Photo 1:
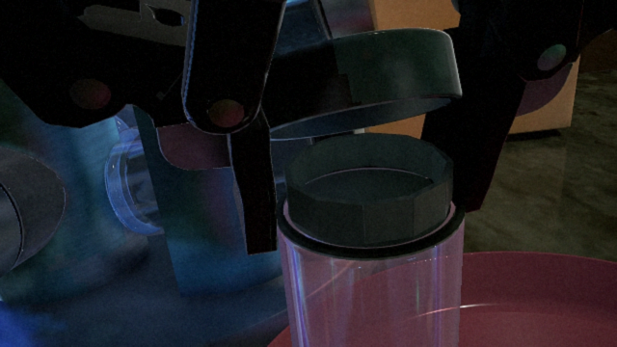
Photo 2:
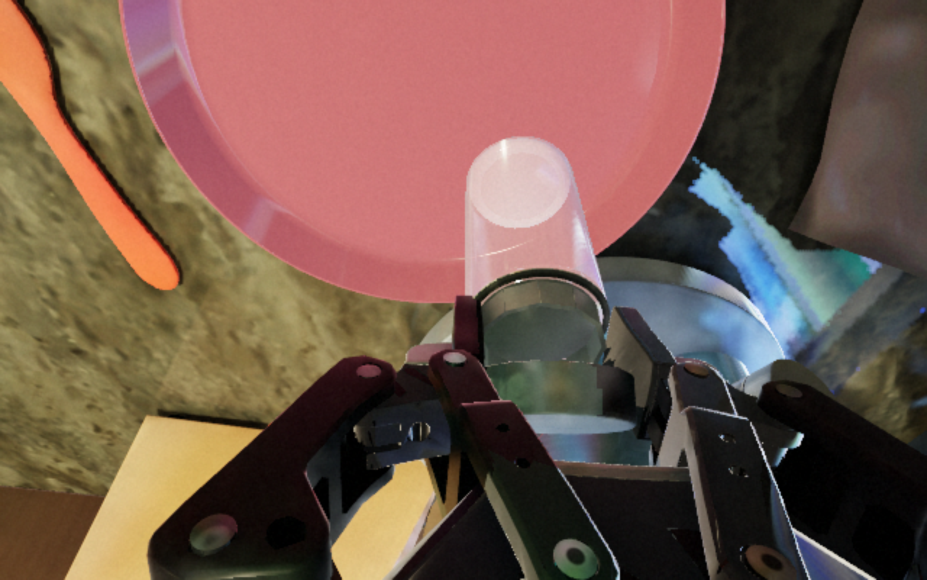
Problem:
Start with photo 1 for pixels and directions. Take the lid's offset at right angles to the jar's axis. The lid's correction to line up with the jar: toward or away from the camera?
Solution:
Away
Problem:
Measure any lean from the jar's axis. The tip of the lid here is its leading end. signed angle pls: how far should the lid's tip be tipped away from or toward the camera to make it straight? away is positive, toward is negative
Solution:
+26°
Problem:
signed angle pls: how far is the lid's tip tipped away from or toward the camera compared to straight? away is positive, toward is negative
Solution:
-26°
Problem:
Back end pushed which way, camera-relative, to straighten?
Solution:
Toward the camera.
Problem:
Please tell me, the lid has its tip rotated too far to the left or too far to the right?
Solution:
Too far to the right.
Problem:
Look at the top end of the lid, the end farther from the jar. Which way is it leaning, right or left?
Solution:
Left
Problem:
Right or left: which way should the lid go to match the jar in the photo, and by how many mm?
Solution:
Right, 1.5 mm
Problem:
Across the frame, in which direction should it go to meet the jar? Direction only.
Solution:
right
